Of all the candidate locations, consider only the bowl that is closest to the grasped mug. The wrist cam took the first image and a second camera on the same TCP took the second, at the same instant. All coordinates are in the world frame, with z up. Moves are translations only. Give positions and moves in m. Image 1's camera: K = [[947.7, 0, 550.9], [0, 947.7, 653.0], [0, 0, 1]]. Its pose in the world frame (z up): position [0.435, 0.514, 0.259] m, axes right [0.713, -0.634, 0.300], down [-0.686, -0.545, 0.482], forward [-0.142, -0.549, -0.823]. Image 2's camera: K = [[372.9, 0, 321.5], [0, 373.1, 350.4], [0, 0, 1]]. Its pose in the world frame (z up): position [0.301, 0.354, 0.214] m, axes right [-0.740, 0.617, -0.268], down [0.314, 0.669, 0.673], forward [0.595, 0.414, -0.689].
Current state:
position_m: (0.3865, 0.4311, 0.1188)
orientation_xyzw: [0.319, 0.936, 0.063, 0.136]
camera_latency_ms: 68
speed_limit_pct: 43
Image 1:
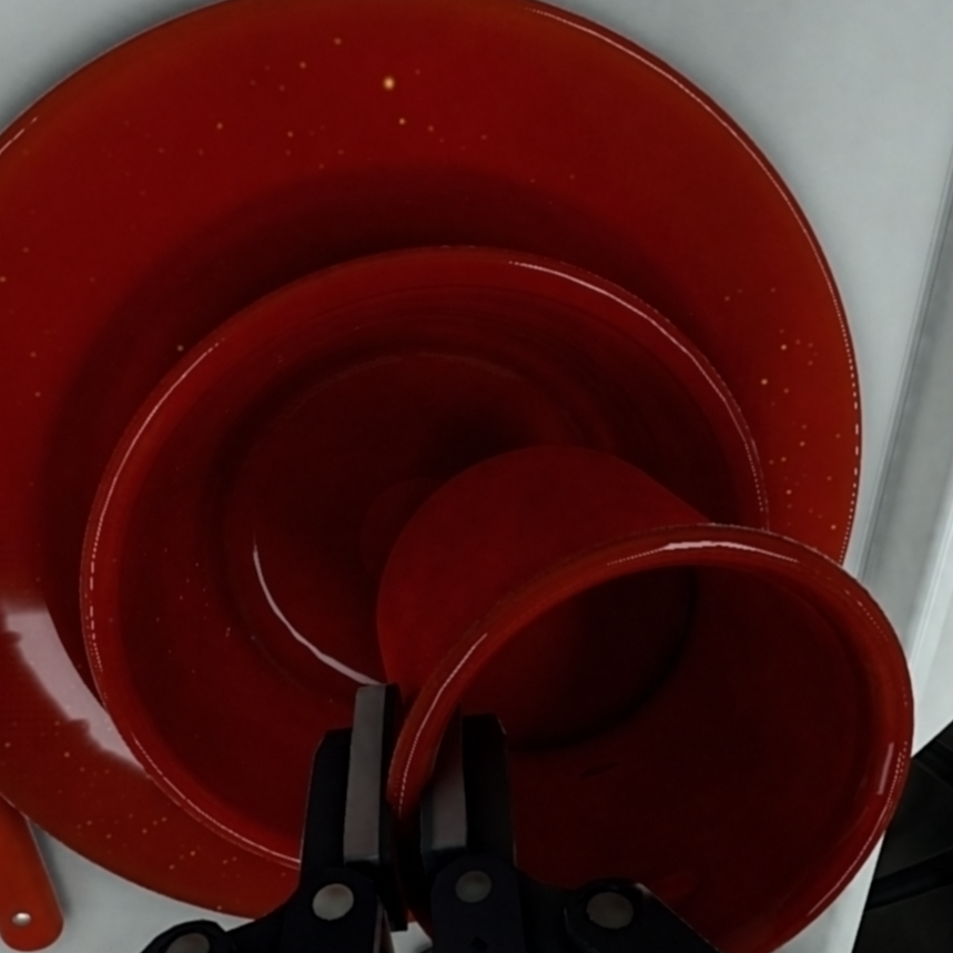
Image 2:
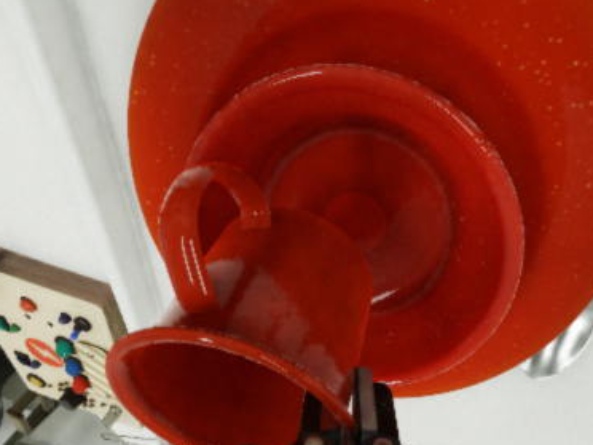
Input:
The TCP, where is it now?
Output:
(0.3865, 0.4311, 0.1188)

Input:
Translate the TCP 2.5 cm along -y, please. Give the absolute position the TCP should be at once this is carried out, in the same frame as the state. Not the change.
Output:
(0.3865, 0.4061, 0.1188)

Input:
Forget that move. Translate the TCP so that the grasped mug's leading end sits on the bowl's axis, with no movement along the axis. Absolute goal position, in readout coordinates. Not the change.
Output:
(0.3708, 0.4413, 0.1188)
